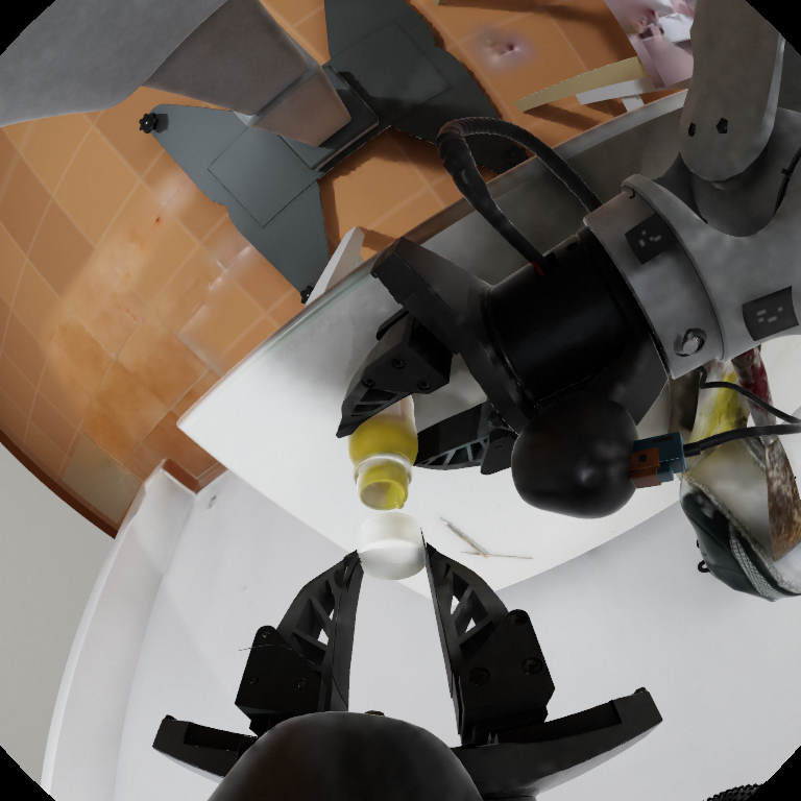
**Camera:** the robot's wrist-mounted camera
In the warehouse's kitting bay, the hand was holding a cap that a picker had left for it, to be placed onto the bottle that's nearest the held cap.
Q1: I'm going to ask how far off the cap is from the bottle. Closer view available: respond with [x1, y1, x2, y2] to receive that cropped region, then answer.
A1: [310, 430, 450, 570]
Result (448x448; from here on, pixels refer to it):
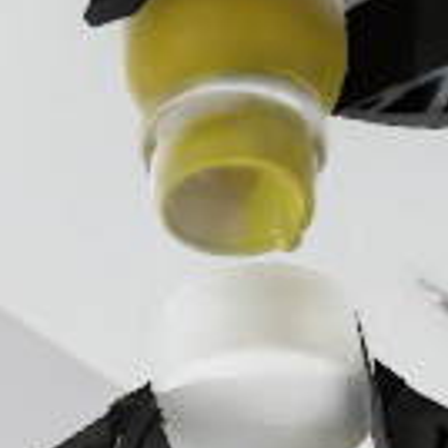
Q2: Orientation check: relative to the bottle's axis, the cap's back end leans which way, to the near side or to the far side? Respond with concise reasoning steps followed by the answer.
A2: Leading end at (261, 333)
10 mm back along its center line: (263, 386)
If it were straight, that would be at (263, 391)
The difference has a component of 4.3 px to the near side
At about 3.5 px/mm, that's 4.3 / 3.5 = 1.2 mm
Its back end leans asin(1.2 / 10) = 7° that way, so its leading end points to the far side
=> near side
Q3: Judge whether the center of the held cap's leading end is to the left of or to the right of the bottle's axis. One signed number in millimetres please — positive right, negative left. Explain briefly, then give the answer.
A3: Leading end at (261, 333), bottle at (239, 215)
Gap along the axis ≈ 22.9 mm
Pushed straight on, it lands at (258, 215)
Its miss has a component of 18.5 px right
Scale that way ≈ 6.29 px/mm
Offset = 18.5 / 6.29 = 2.9 mm
=> 2.9
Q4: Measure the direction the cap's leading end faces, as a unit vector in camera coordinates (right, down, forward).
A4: [-0.04, -0.48, 0.88]
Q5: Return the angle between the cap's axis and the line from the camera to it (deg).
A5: 50
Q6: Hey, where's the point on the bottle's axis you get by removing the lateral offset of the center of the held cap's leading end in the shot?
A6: (241, 333)
